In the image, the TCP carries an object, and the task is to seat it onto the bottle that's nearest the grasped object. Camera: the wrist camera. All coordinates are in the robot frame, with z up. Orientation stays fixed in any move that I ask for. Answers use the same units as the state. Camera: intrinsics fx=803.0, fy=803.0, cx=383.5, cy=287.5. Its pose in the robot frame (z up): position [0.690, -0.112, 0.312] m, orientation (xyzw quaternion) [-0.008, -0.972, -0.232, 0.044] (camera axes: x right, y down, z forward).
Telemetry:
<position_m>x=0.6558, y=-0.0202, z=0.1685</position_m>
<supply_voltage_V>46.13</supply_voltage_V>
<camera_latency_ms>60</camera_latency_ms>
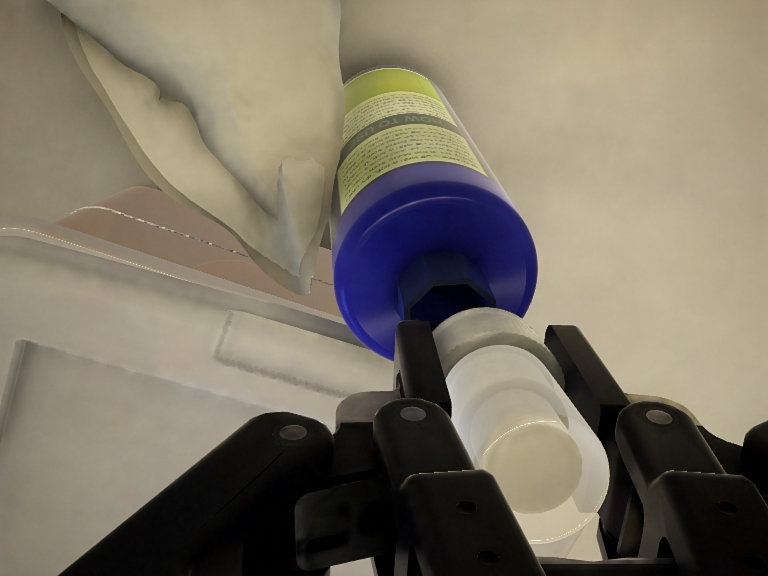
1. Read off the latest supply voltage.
46.13 V
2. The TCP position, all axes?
x=0.6558, y=-0.0202, z=0.1685
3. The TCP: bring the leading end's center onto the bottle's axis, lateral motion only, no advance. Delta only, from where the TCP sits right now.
x=0.0049, y=-0.0051, z=0.0000
